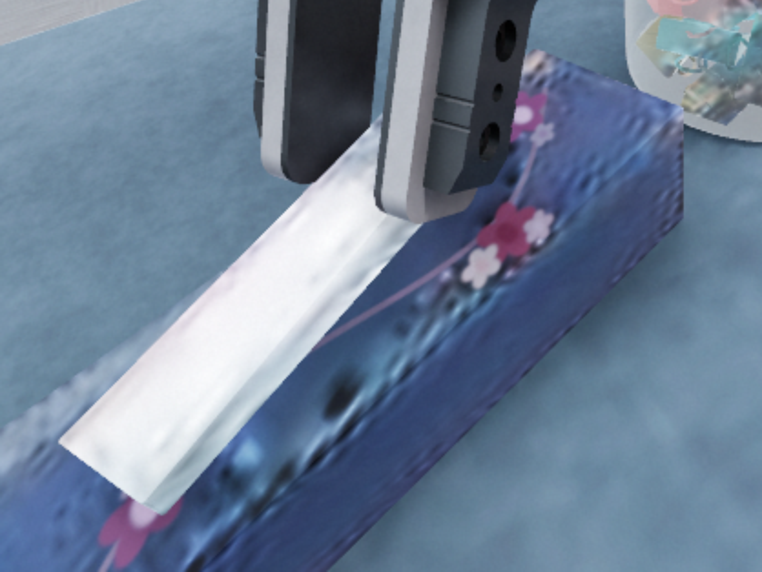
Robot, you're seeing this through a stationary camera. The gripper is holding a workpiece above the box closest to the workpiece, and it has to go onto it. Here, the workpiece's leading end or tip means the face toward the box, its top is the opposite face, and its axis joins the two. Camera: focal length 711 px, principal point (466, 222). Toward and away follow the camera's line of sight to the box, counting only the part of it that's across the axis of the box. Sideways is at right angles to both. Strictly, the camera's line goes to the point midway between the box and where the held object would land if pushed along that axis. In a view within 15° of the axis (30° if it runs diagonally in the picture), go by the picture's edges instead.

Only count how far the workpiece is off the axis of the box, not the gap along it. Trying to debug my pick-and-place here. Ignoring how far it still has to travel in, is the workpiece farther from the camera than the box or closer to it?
Closer
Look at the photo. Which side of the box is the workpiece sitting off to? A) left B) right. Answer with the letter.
A
